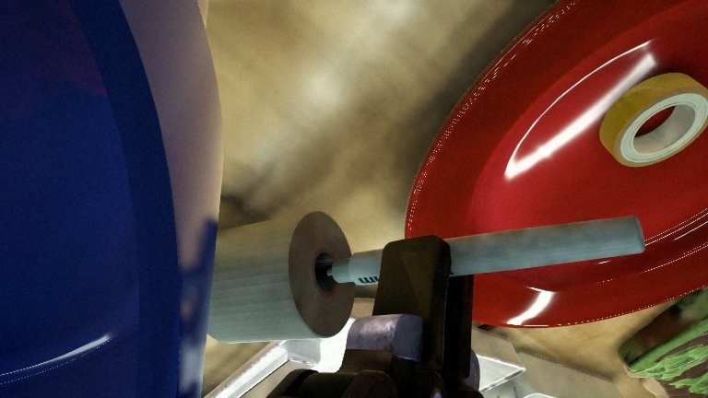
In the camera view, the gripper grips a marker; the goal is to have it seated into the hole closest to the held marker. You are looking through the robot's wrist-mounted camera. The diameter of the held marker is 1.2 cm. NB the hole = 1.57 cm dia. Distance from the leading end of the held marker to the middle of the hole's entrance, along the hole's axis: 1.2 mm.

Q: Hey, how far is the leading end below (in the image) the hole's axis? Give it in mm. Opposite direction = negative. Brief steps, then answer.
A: Leading end at (327, 272), hole at (325, 272)
Gap along the axis ≈ 1.2 mm
Pushed straight in, it lands at (324, 273)
Its miss has a component of 0.7 px down in the image
Scale that way ≈ 2.58 px/mm
Offset = 0.7 / 2.58 = 0.3 mm
Answer: 0.3

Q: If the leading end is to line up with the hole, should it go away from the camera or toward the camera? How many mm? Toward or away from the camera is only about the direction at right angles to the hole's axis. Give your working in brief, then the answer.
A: Leading end at (327, 272), hole at (325, 272)
Gap along the axis ≈ 1.2 mm
Pushed straight in, it lands at (324, 273)
Its miss has a component of 1.4 px toward the camera
Scale that way ≈ 1.35 px/mm
Offset = 1.4 / 1.35 = 1.0 mm
Answer: Away, 1.0 mm

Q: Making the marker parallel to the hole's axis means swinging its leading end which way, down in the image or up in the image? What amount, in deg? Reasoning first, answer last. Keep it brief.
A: Leading end at (327, 272)
50 mm back along its center line: (439, 258)
If it were straight, that would be at (452, 255)
The difference has a component of 1.1 px down in the image
At about 3.11 px/mm, that's 1.1 / 3.11 = 0.4 mm
Its tail end leans asin(0.4 / 50) = 0° that way
Answer: 0°

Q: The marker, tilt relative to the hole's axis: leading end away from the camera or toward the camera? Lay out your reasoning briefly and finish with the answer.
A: If it were straight, the marker would be seen about 58° from end-on
It's seen about 45° from end-on
Its tail end leans 58 - 45 = 13° toward the camera, so its leading end points away from the camera
Answer: Away

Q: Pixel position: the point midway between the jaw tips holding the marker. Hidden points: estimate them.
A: (428, 253)

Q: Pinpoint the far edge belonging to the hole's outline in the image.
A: (335, 270)

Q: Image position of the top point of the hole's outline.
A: (323, 252)

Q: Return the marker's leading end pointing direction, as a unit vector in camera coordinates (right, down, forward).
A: [-0.75, 0.20, 0.63]

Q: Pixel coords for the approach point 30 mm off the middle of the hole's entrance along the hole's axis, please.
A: (395, 262)

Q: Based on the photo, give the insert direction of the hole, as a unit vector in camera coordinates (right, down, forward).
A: [-0.88, 0.19, 0.44]
